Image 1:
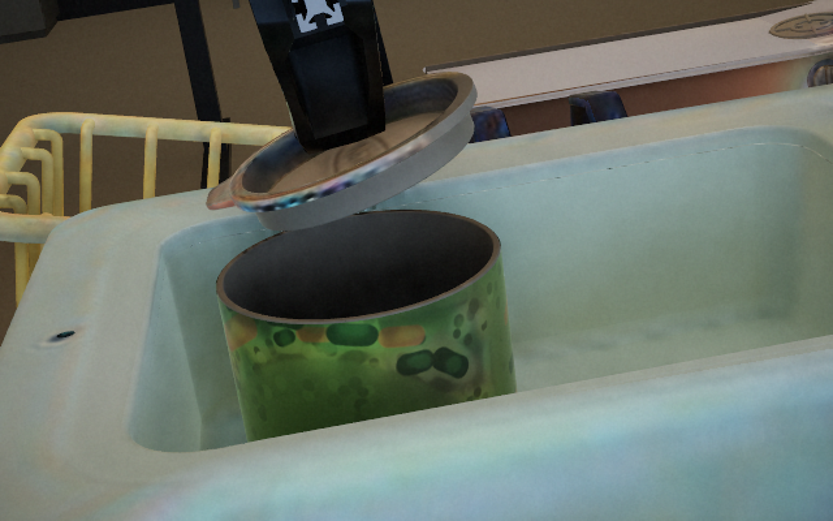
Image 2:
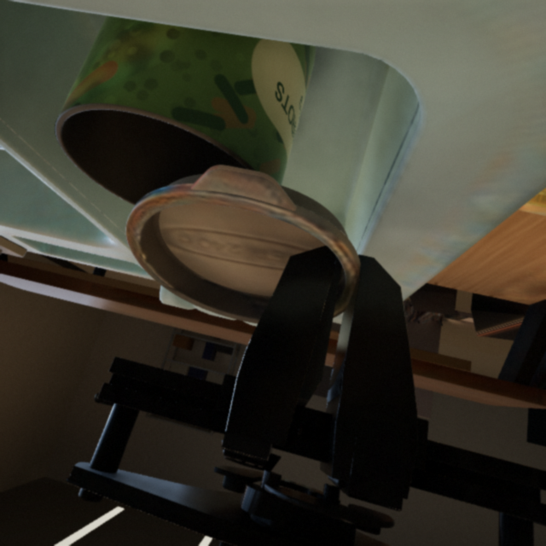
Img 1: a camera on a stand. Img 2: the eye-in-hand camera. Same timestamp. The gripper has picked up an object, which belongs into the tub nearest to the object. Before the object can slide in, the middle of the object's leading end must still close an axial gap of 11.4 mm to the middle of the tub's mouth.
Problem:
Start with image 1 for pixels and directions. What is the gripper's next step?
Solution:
Tilt the object's back end 15° right, pivoting on its leading end. Shift the object 4.4 mm left and 26.5 mm toward the camera. Then slide it straight in.
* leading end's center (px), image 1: (363, 171)
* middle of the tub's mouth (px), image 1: (358, 260)
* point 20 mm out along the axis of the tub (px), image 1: (343, 173)
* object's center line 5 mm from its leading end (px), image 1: (354, 152)
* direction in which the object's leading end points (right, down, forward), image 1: [0.39, 0.85, 0.35]
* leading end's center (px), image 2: (249, 245)
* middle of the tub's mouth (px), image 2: (170, 183)
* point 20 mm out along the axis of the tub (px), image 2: (148, 246)
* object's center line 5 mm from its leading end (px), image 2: (245, 259)
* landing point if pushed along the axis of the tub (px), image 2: (259, 209)
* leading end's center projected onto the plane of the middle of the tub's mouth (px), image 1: (370, 216)
